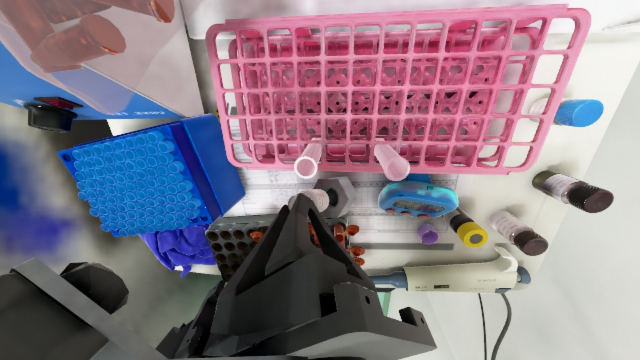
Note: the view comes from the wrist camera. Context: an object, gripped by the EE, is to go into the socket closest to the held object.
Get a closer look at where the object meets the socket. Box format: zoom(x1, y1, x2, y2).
zoom(270, 160, 370, 260)
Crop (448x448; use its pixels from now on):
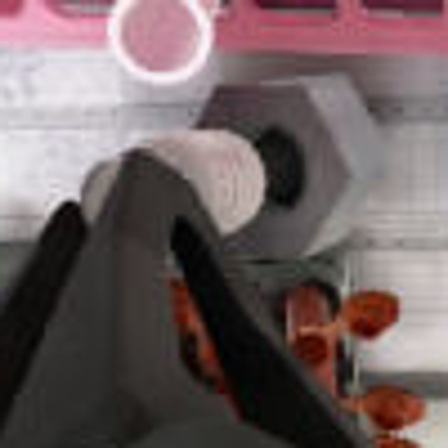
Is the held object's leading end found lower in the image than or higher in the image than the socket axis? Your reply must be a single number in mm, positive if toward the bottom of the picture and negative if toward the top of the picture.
0.5
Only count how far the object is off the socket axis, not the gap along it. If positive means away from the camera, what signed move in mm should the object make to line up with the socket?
-3.8 mm
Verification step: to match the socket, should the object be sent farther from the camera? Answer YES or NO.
NO
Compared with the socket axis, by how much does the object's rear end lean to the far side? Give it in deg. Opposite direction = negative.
4
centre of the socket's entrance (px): [258, 170]
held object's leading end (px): [222, 179]
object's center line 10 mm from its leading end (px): [200, 184]
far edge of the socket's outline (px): [212, 179]
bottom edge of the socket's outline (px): [267, 220]
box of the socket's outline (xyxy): [211, 120, 306, 221]
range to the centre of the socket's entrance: 21.1 cm
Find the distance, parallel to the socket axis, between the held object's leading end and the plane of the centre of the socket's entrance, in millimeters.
Unclear from this far: roughly 1 to 23 mm. A closer look would settle it.
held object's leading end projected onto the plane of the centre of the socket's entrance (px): [243, 175]
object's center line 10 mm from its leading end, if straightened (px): [203, 183]
